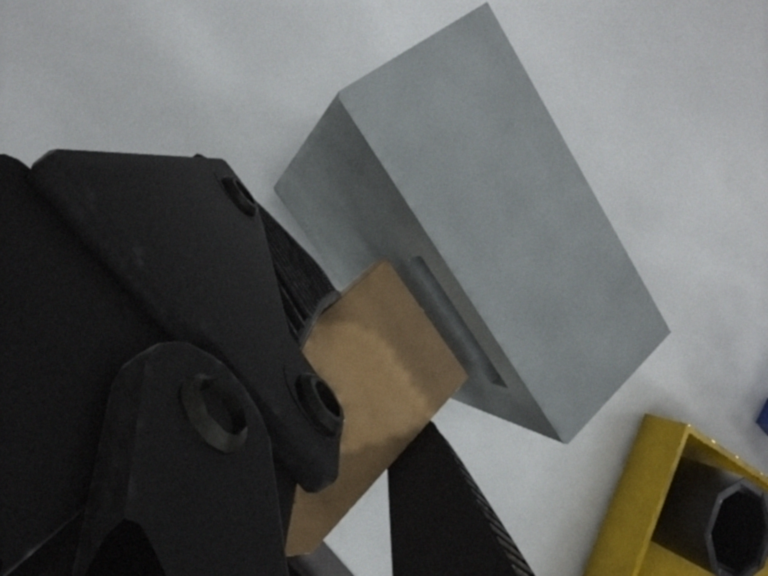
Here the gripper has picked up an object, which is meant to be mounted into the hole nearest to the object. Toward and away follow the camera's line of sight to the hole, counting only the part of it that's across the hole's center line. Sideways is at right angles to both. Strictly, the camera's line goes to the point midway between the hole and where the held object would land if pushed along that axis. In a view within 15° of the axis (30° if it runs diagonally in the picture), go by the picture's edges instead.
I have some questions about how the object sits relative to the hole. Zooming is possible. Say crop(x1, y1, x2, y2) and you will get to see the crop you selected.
crop(330, 120, 600, 390)
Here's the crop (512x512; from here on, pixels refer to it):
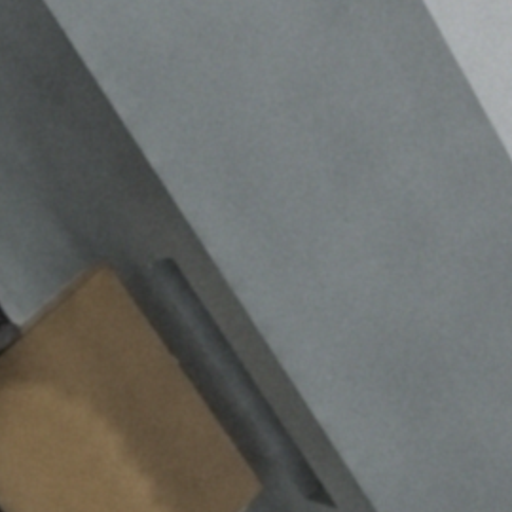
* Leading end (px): [176, 378]
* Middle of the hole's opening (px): [242, 385]
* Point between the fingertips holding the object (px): [59, 476]
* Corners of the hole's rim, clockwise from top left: [146, 262], [172, 257], [338, 509], [304, 498]
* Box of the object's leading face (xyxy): [85, 261, 265, 486]
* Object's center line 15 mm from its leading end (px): [96, 457]
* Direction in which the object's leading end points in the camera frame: [0.68, -0.61, 0.41]
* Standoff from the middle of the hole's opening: 4 mm
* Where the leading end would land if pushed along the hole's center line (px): [197, 360]
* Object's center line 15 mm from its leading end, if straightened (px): [88, 453]
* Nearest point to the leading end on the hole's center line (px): [220, 404]

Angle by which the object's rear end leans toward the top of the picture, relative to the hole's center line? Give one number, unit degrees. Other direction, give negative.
-4

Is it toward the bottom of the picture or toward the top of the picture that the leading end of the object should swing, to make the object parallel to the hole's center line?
Down

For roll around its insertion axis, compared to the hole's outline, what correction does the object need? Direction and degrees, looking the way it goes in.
Counterclockwise 2°

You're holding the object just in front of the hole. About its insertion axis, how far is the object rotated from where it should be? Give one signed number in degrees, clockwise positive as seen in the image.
+2°

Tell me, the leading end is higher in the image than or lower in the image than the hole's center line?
Higher

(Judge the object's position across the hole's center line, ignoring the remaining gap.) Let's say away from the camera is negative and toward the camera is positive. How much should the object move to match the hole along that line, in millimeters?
+6 mm

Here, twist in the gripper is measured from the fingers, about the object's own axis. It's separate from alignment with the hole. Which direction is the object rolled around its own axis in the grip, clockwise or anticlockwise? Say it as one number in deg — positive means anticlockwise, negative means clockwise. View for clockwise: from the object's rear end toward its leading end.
0

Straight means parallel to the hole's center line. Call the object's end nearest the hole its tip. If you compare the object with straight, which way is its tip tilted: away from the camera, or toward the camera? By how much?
Away from the camera, 6 degrees
